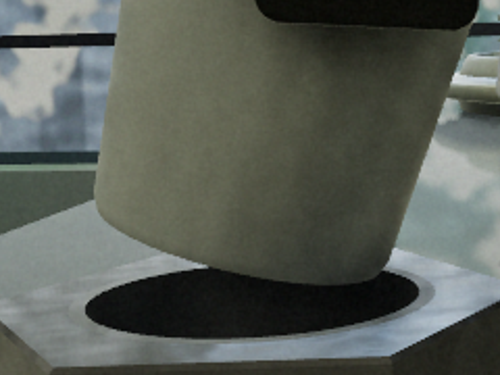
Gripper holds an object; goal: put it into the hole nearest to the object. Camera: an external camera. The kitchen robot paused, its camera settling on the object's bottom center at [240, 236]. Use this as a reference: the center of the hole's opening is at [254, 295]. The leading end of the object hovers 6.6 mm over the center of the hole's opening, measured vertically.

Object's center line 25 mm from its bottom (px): [289, 38]
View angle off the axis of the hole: 77°
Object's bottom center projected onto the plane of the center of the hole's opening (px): [242, 290]
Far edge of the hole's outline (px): [252, 263]
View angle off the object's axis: 76°
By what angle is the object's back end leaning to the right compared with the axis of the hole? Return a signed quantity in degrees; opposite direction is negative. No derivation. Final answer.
15
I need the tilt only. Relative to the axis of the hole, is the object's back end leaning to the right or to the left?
Right
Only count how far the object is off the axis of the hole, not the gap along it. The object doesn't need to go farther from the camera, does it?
No, it doesn't.
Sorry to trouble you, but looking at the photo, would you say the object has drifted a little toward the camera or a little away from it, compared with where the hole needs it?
away
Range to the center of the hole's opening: 15.2 cm
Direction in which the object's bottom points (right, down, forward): [-0.25, 0.97, 0.08]
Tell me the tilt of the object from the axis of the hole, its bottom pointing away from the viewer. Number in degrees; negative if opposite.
5
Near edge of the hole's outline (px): [257, 338]
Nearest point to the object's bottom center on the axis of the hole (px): [252, 240]
